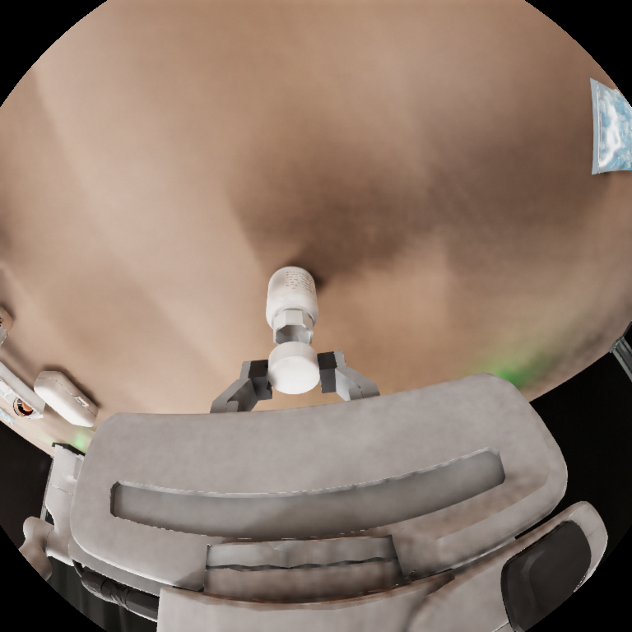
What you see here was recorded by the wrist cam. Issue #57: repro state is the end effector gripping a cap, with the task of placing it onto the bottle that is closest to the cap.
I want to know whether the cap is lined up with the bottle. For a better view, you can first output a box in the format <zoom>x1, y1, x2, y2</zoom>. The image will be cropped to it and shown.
<zoom>250, 310, 360, 420</zoom>
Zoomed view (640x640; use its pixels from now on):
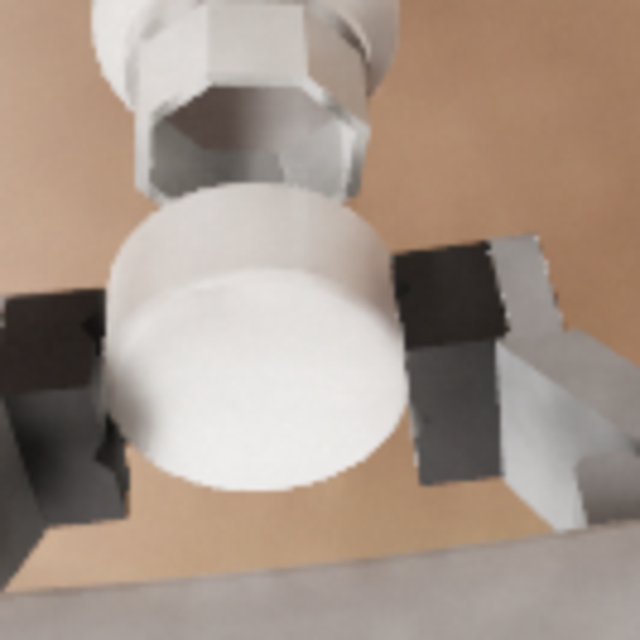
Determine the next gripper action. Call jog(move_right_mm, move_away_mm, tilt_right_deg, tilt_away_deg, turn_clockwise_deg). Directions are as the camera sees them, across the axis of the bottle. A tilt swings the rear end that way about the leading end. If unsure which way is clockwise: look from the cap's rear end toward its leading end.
jog(0.1, -13.3, 0, 10, 0)
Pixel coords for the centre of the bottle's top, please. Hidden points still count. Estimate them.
(250, 159)
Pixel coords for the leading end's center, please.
(253, 295)
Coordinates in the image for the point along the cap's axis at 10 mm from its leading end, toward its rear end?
(256, 364)
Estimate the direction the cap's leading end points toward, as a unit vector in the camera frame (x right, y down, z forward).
[-0.09, -0.53, 0.84]
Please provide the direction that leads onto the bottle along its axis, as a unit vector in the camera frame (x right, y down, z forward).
[-0.08, -0.66, 0.74]
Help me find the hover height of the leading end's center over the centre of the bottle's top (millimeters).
7
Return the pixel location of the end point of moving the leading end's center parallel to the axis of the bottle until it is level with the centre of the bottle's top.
(252, 246)
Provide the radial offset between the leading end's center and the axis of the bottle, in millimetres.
13
